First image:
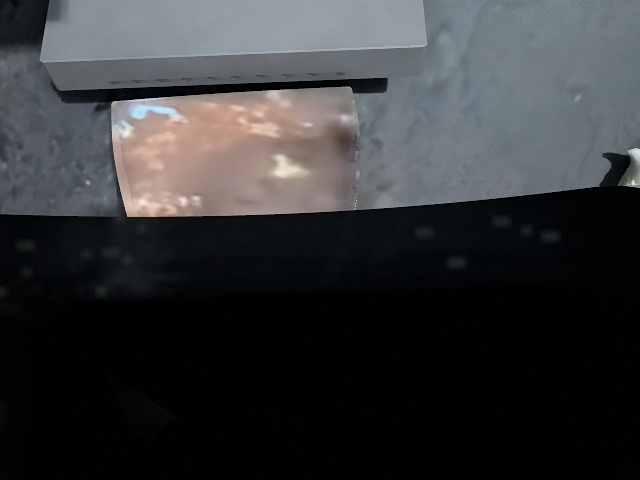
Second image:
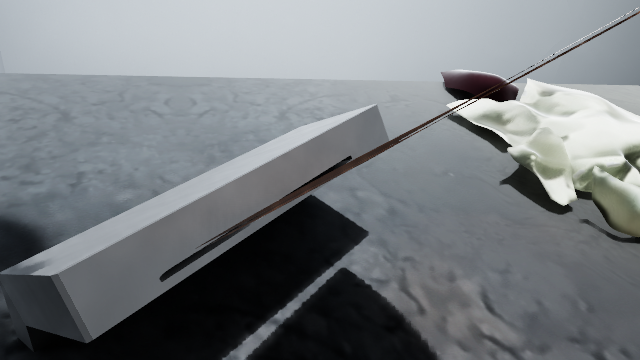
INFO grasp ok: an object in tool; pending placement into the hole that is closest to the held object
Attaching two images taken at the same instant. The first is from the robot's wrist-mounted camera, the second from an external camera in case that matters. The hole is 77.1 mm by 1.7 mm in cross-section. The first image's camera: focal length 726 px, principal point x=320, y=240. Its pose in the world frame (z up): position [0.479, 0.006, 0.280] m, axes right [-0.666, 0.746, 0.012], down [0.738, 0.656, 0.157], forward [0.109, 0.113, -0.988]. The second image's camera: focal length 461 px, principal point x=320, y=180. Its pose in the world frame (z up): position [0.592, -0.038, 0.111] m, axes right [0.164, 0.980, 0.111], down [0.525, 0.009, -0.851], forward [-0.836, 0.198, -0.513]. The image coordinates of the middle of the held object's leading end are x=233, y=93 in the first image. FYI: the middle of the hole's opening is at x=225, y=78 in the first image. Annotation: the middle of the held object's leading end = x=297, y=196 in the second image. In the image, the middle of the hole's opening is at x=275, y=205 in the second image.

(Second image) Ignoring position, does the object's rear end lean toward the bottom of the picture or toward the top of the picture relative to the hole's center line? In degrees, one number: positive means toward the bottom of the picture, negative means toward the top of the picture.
-14
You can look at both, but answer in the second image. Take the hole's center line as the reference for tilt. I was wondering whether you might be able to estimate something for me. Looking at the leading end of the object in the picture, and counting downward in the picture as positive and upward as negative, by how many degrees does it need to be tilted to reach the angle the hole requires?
-14°
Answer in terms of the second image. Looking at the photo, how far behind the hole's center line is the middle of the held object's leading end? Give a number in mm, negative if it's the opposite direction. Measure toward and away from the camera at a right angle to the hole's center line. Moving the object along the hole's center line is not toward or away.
2.5
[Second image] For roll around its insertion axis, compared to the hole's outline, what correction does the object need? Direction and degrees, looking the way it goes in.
Counterclockwise 5°
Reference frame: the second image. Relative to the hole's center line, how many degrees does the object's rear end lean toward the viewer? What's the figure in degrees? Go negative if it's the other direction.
-1
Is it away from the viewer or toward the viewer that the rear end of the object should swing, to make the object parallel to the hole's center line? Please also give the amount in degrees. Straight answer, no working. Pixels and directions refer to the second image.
1° toward
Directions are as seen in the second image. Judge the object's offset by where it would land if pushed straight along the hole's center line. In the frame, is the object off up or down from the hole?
up
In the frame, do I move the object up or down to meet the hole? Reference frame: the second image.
down
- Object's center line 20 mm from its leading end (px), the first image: x=236, y=137
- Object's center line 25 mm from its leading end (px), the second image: x=364, y=160
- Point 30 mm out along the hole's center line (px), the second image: x=359, y=193
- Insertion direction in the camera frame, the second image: [-0.72, 0.13, 0.68]
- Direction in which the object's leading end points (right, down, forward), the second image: [-0.67, 0.37, 0.64]
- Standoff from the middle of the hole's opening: 6.4 mm
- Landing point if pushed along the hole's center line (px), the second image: x=281, y=199
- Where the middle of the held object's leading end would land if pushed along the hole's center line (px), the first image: x=234, y=76
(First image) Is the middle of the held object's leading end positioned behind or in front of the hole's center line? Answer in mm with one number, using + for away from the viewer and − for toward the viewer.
-1.1
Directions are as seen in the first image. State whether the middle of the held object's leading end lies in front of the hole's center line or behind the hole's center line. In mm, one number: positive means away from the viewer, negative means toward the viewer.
-1.1
